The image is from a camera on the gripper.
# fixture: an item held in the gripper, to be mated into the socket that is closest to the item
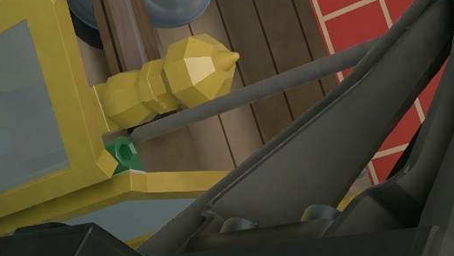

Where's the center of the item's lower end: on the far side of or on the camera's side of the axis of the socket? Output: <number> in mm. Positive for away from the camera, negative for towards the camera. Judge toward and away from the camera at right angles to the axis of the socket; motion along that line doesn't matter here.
1.5
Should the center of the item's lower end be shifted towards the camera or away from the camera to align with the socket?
towards
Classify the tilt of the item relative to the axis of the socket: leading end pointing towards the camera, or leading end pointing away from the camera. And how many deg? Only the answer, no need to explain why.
away, 16°
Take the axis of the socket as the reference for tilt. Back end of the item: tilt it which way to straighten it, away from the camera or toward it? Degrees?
Away from the camera, 16°
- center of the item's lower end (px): [131, 137]
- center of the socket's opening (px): [127, 151]
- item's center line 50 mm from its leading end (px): [238, 98]
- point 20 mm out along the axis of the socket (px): [180, 132]
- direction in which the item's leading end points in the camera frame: [-0.62, 0.24, 0.75]
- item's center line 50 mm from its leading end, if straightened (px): [274, 83]
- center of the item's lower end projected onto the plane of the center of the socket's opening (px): [127, 139]
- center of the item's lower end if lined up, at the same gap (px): [132, 149]
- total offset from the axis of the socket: 3.6 mm
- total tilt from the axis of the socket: 16°
